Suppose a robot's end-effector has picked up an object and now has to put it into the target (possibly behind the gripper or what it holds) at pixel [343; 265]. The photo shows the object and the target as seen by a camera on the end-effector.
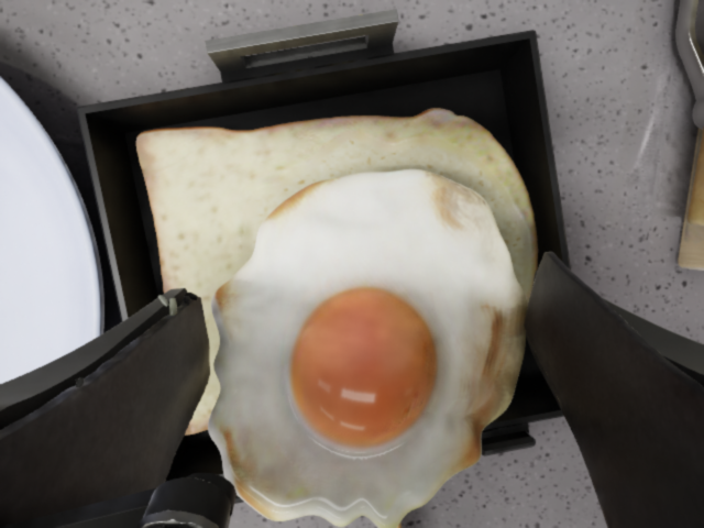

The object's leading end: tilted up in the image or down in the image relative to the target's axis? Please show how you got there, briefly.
Leading end at (367, 333)
10 mm back along its center line: (365, 329)
If it were straight, that would be at (370, 341)
The difference has a component of 11.7 px up in the image
At about 3.74 px/mm, that's 11.7 / 3.74 = 3.1 mm
Its rear end leans asin(3.1 / 10) = 18° that way, so its leading end points down in the image
Final answer: down
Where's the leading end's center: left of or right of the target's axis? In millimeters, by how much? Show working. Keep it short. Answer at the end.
Leading end at (367, 333), target at (343, 265)
Gap along the axis ≈ 28.2 mm
Pushed straight in, it lands at (362, 316)
Its miss has a component of 18.4 px right
Scale that way ≈ 2.88 px/mm
Offset = 18.4 / 2.88 = 6.4 mm
Final answer: right, 6.4 mm
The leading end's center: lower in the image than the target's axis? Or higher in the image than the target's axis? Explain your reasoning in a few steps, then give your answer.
Leading end at (367, 333), target at (343, 265)
Gap along the axis ≈ 28.2 mm
Pushed straight in, it lands at (362, 316)
Its miss has a component of 51.9 px down in the image
Scale that way ≈ 2.86 px/mm
Offset = 51.9 / 2.86 = 18.1 mm
Final answer: lower
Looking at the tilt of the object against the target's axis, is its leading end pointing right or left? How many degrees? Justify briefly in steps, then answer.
Leading end at (367, 333)
10 mm back along its center line: (365, 329)
If it were straight, that would be at (370, 341)
The difference has a component of 5.2 px left
At about 3.77 px/mm, that's 5.2 / 3.77 = 1.4 mm
Its rear end leans asin(1.4 / 10) = 8° that way, so its leading end points right
Final answer: right, 8°
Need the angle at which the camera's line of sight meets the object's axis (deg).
7°
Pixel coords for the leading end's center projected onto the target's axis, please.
(345, 270)
